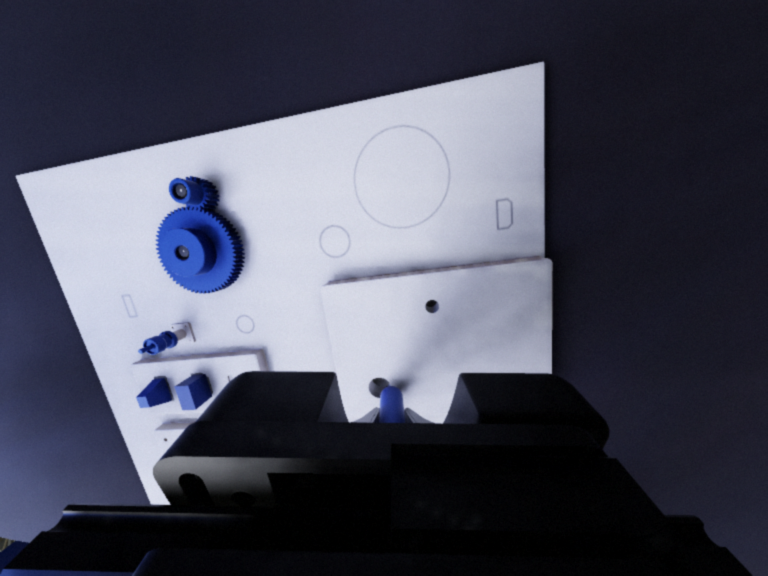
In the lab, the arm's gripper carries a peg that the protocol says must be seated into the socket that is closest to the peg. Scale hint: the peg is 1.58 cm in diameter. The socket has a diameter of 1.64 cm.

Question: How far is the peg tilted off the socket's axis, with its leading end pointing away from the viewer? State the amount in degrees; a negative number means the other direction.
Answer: 10

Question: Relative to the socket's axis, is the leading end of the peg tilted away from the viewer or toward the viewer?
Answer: away

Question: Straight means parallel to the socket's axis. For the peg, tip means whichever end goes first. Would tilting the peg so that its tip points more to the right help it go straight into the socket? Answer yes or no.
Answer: yes

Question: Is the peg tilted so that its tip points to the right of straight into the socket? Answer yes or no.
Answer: no

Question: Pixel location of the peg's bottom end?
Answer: [391, 396]

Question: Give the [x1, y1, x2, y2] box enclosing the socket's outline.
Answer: [368, 377, 391, 398]

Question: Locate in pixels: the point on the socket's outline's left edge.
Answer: [368, 386]

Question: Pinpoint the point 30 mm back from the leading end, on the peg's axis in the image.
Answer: [392, 422]

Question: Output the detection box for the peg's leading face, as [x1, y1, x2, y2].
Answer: [380, 385, 402, 407]

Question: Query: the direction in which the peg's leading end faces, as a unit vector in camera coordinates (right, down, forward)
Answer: [0.02, -0.05, 1.00]

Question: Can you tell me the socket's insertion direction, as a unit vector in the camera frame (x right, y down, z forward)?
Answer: [0.10, -0.21, 0.97]

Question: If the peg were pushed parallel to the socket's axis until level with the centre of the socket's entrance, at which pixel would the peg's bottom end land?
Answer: [392, 390]
